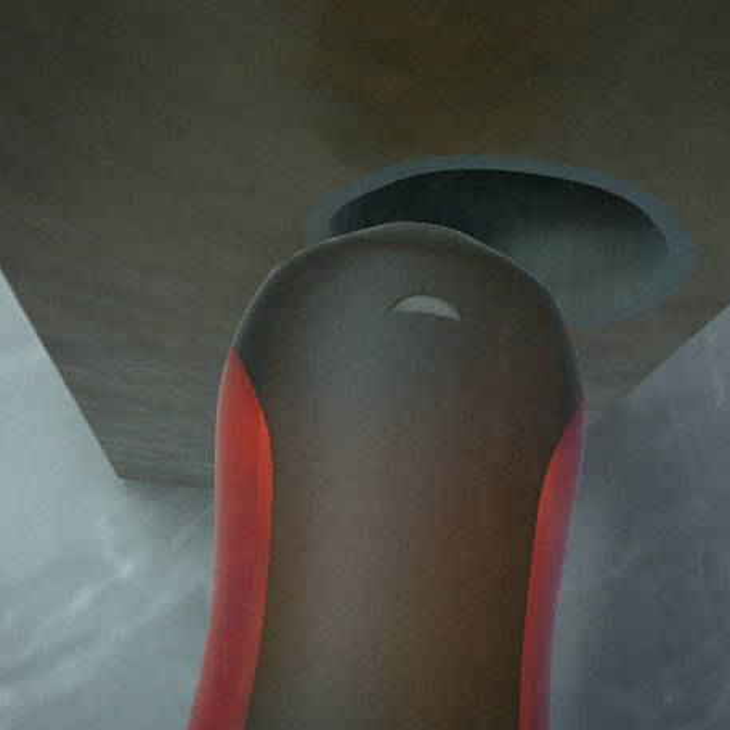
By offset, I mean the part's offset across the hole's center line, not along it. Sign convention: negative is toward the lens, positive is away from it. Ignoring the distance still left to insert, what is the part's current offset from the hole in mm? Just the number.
-9
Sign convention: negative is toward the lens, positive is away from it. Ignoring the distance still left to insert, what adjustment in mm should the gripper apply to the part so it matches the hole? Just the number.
9
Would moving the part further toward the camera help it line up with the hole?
No
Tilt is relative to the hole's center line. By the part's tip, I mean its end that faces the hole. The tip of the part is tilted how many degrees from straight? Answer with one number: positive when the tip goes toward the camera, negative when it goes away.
+6°
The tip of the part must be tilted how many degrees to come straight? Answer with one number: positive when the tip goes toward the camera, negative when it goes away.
-6°
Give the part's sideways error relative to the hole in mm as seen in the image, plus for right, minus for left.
-5 mm
